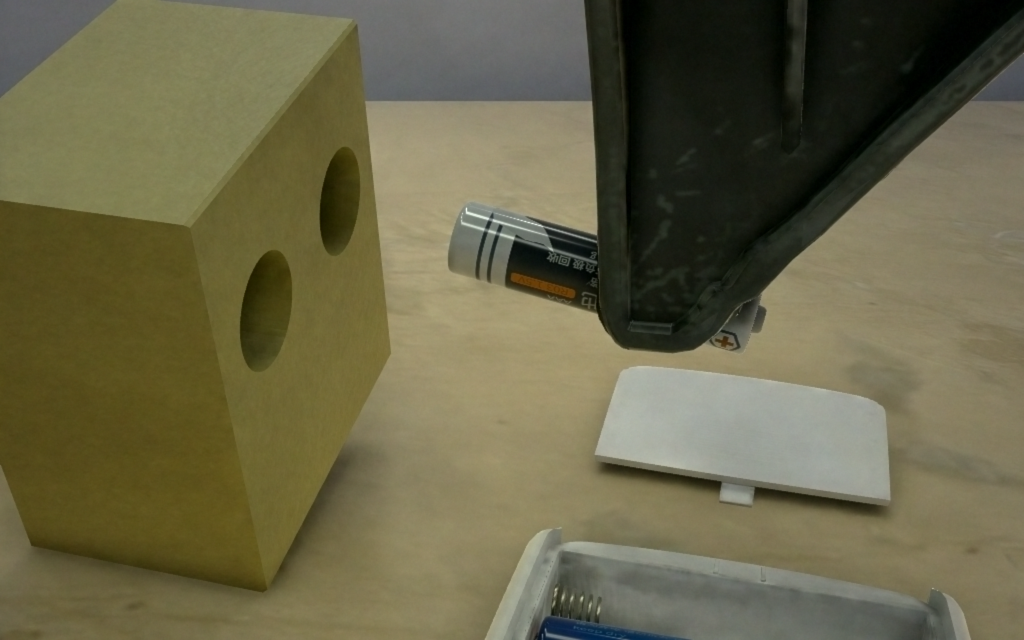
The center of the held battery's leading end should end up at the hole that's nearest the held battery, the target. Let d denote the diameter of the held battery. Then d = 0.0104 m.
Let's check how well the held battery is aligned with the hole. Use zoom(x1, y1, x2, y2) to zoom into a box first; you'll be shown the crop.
zoom(230, 0, 660, 430)
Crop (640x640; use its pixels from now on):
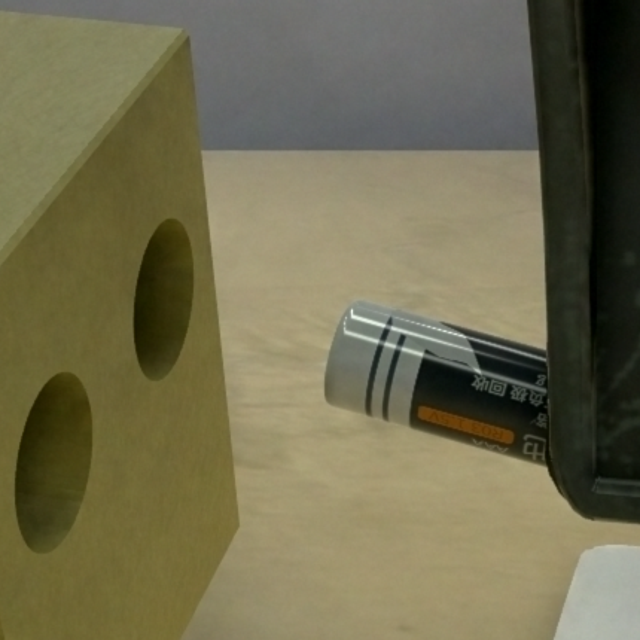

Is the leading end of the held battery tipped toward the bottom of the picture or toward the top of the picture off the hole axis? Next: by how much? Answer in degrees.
8° up

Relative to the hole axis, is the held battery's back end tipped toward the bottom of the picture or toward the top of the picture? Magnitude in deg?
8° down

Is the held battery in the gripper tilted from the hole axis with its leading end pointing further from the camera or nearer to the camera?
nearer

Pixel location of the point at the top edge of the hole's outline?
[174, 218]

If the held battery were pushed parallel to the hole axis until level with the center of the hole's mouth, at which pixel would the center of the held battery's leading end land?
[165, 328]

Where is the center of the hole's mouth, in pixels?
[164, 300]

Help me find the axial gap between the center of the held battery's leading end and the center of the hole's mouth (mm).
17.4

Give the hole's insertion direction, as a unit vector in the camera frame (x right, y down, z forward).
[-0.97, -0.14, 0.21]

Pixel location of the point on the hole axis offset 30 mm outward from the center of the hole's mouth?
[471, 339]

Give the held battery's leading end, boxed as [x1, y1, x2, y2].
[320, 297, 358, 404]

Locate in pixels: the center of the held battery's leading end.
[339, 351]

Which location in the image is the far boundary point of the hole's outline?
[192, 304]

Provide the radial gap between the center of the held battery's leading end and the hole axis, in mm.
2.9

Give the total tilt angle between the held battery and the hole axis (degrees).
8
